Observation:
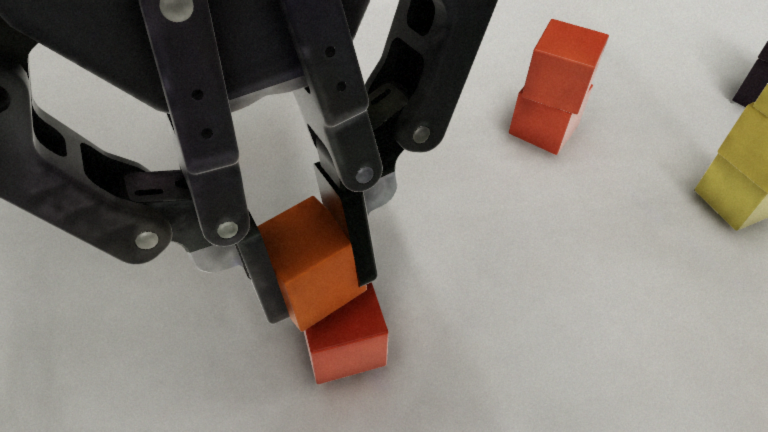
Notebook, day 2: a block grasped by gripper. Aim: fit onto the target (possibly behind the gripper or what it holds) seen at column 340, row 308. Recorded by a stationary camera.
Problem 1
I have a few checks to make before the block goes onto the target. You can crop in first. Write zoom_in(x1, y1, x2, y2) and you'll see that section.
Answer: zoom_in(190, 180, 420, 410)
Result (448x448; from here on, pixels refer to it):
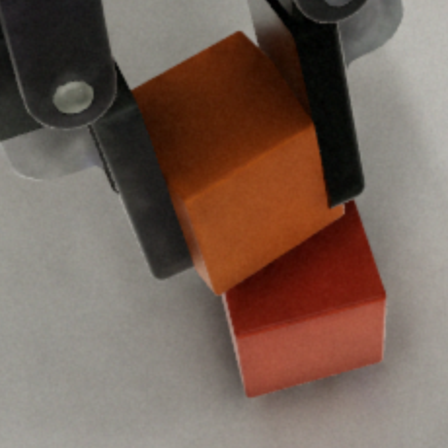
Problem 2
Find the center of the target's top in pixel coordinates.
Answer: (293, 250)
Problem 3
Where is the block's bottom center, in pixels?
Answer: (242, 208)
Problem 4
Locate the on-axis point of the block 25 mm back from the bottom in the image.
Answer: (215, 110)
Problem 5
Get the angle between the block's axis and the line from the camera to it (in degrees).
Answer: 38 degrees
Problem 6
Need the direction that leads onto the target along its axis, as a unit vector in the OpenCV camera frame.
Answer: [-0.02, 0.62, 0.78]
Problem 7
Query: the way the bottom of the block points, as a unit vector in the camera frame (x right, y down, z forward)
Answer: [0.08, 0.69, 0.72]
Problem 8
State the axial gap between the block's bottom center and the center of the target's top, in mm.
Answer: 3.2 mm
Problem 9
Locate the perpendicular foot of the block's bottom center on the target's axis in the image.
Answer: (292, 240)
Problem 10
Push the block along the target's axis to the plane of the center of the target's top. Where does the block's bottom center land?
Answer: (243, 218)
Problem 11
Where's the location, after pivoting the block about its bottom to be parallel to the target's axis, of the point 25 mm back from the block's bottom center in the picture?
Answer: (229, 122)
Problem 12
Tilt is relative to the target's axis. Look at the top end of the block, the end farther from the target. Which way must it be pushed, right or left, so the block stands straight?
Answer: Right
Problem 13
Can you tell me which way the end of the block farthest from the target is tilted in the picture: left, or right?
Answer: Left
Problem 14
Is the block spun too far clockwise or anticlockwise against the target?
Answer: anticlockwise
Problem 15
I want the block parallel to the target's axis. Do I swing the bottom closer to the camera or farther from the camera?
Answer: Farther
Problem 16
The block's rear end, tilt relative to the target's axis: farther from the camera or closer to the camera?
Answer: Farther
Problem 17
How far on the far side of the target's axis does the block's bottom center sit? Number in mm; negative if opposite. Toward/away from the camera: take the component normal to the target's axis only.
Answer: 7.5
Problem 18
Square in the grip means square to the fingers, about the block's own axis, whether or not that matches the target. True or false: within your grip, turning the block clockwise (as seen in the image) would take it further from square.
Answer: False
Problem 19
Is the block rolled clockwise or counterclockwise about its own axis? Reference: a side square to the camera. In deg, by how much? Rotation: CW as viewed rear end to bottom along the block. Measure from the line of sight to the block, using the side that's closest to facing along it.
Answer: Counterclockwise, 21 degrees
